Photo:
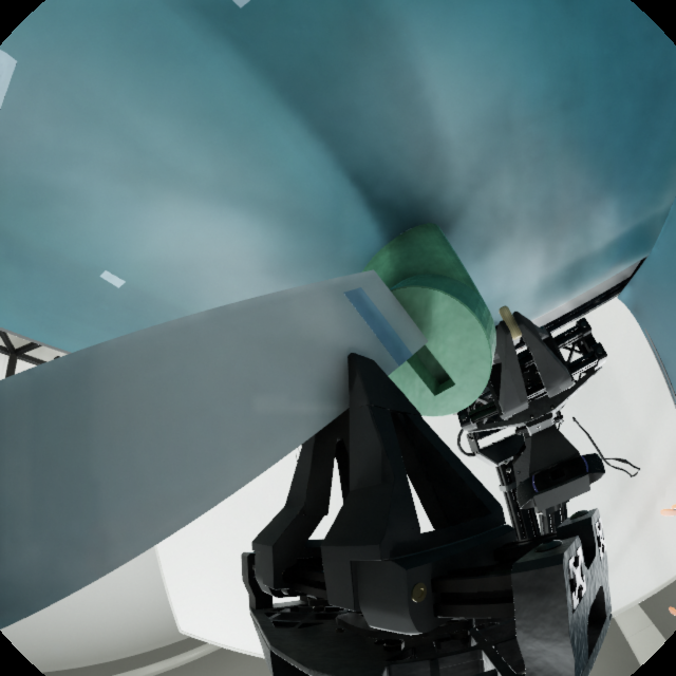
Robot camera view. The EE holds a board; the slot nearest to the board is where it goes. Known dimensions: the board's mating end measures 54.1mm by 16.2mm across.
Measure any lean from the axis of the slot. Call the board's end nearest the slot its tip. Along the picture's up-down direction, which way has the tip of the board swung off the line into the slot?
Downward
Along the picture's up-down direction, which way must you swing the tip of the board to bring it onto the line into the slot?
Upward
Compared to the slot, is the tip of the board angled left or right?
Right.
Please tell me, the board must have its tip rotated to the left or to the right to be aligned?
To the left.
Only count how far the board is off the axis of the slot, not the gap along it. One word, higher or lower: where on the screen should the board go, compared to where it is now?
lower
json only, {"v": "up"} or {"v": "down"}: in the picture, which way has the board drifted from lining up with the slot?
{"v": "up"}
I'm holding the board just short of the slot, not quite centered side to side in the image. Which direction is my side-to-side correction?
Rightward.
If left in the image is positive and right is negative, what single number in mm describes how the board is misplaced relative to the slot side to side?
+19.7 mm
